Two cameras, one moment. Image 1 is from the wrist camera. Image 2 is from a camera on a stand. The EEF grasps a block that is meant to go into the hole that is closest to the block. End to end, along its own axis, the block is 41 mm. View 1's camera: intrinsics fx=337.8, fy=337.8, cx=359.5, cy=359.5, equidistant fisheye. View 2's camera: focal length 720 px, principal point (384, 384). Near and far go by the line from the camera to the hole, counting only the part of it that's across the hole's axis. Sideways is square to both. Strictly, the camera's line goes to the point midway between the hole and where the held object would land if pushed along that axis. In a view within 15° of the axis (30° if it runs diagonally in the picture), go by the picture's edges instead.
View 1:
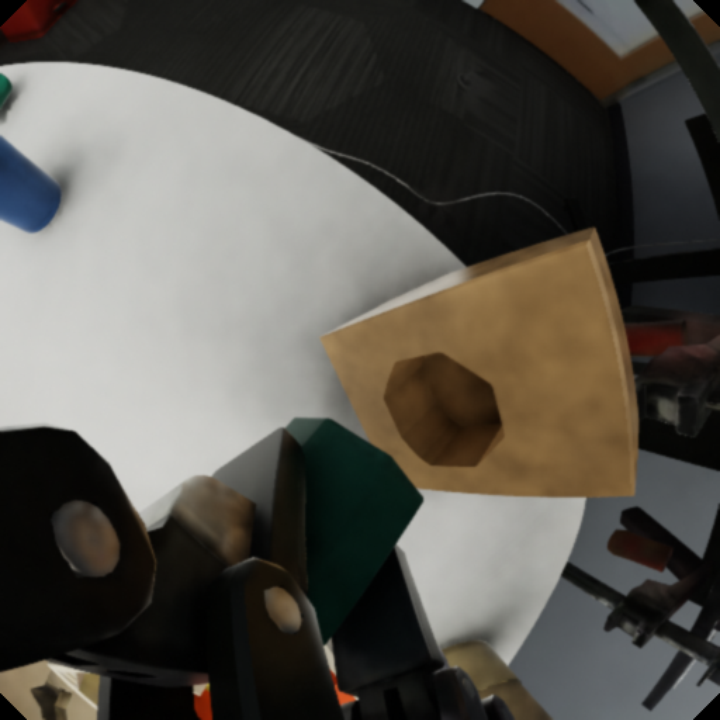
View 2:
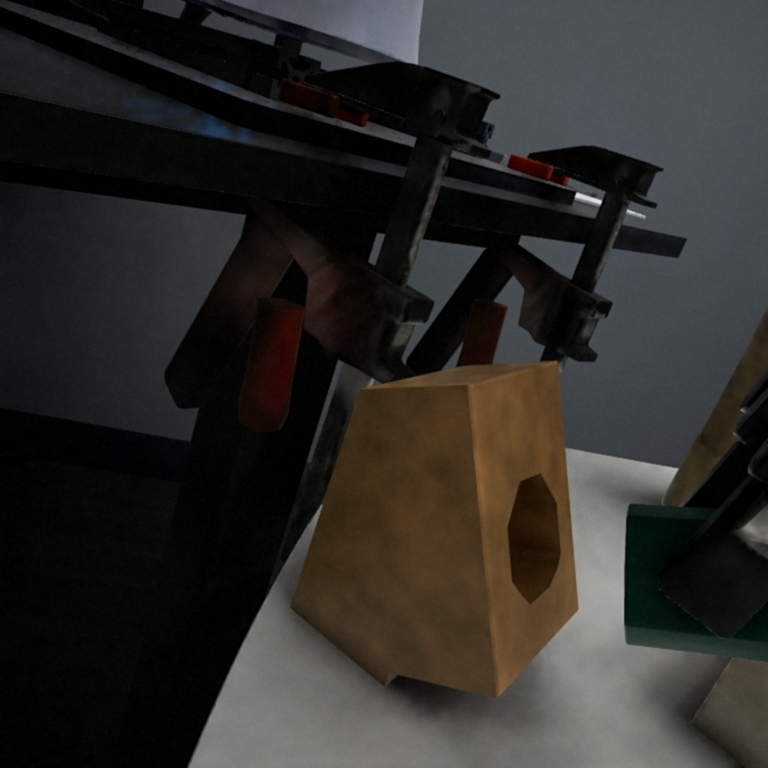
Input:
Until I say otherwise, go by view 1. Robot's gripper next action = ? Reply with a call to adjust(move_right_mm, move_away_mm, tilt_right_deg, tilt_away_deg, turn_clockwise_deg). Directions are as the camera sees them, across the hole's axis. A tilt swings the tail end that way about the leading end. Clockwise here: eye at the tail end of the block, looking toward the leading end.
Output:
adjust(6.3, -4.3, -10, -11, 0)
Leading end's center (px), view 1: (359, 467)
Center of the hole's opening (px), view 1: (440, 418)
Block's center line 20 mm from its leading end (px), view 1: (311, 528)
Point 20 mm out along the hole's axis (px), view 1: (403, 458)
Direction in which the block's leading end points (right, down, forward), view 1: [0.56, -0.62, 0.55]
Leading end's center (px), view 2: (625, 571)
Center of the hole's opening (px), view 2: (536, 536)
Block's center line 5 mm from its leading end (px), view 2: (643, 572)
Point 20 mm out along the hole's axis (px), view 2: (597, 542)
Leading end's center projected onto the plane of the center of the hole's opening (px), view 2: (534, 560)
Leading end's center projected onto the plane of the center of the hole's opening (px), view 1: (418, 411)
